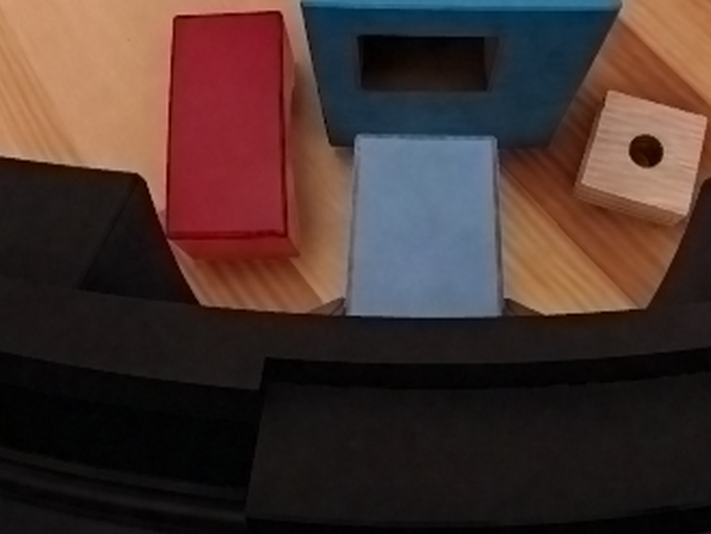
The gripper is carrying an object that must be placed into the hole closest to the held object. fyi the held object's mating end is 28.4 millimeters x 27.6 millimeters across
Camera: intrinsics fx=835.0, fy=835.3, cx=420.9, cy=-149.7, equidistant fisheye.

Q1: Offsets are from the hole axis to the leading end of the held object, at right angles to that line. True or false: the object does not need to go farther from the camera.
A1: True
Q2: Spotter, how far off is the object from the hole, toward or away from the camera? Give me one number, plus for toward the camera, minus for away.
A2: -6.7 mm
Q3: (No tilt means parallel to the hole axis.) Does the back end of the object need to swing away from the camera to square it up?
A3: Yes
